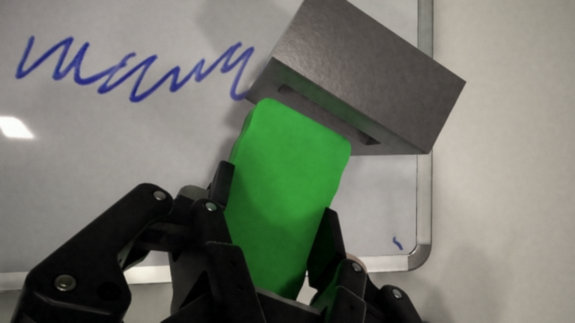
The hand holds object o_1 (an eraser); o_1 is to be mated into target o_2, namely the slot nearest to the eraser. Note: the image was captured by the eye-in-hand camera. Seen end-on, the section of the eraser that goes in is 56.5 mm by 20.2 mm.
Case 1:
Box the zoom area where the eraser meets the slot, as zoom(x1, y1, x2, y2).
zoom(190, 63, 450, 323)
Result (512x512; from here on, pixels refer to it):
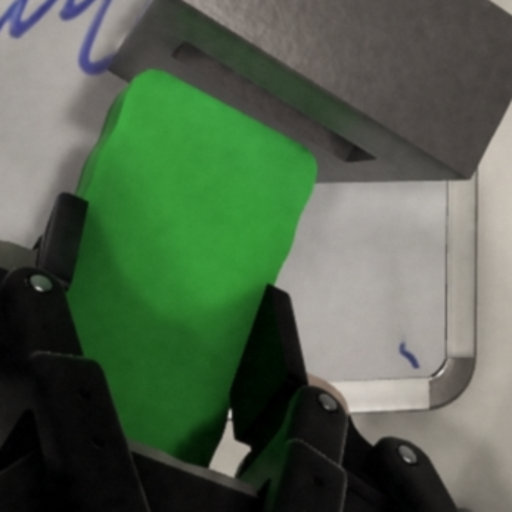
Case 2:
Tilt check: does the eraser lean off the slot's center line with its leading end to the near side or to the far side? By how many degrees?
Far side, 10°
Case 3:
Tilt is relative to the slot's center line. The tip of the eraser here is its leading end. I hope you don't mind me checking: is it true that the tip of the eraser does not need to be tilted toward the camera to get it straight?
No
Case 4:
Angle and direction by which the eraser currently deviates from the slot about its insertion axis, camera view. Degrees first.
3° clockwise
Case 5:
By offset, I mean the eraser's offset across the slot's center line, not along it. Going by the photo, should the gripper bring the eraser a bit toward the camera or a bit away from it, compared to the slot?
A bit toward the camera, 4 mm.
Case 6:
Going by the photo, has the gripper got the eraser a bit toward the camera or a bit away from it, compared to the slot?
A bit away from the camera, 4 mm.
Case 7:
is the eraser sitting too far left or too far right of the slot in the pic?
too far left
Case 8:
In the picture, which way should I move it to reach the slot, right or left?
right
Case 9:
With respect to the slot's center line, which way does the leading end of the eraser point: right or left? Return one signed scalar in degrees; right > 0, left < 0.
-7
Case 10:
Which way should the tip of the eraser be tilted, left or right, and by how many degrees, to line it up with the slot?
Right, 7 degrees
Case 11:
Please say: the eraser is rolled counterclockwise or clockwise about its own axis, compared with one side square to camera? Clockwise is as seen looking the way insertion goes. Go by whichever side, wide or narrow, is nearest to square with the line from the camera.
Clockwise
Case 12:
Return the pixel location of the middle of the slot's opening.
[271, 106]
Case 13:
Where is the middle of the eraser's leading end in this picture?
[224, 116]
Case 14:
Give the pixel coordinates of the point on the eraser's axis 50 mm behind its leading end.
[155, 286]
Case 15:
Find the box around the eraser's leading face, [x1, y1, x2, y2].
[133, 62, 317, 162]
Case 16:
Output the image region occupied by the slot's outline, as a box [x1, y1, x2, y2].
[168, 40, 380, 162]
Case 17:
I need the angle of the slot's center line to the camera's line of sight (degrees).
76°
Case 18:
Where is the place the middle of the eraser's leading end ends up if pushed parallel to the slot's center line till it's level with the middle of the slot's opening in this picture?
[237, 91]
